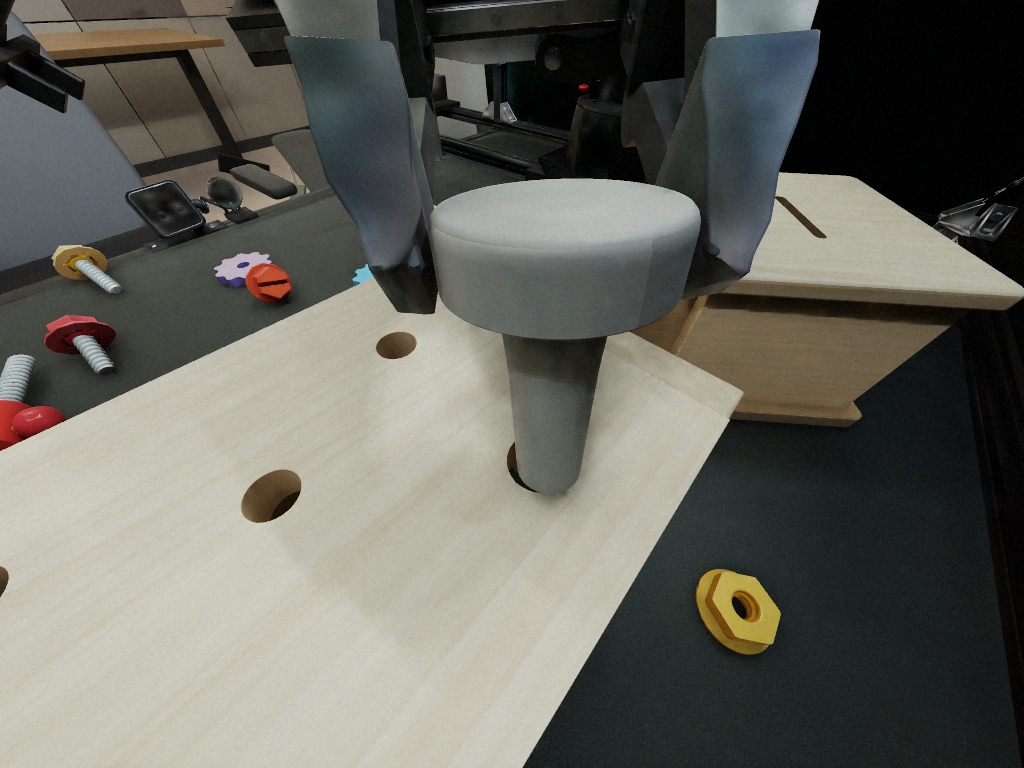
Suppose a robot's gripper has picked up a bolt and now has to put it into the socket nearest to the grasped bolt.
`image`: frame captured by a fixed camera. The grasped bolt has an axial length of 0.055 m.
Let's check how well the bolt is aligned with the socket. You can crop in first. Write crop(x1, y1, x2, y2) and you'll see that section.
crop(330, 210, 740, 620)
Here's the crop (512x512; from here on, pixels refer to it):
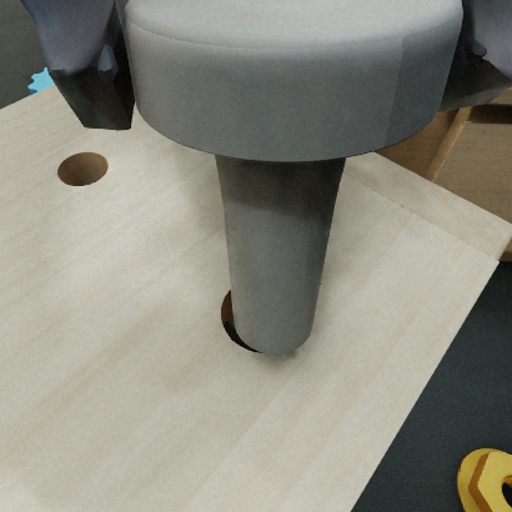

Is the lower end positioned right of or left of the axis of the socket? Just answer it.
Right

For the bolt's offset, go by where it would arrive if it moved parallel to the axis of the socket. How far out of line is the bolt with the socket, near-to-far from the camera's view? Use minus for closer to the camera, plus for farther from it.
-2.5 mm

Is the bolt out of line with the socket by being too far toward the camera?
Yes

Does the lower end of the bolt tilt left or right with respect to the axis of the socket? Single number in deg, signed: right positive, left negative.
6

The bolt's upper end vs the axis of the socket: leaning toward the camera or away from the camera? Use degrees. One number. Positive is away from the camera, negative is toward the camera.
9

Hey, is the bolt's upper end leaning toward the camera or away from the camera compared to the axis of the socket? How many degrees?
Away, 9°
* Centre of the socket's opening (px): (262, 312)
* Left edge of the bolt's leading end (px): (234, 314)
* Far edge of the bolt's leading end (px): (279, 291)
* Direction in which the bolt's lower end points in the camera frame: [0.04, 0.77, 0.64]
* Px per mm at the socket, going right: 5.2
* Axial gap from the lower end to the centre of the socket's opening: 2.7 mm
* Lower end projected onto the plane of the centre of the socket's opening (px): (271, 327)
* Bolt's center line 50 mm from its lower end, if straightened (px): (327, 79)
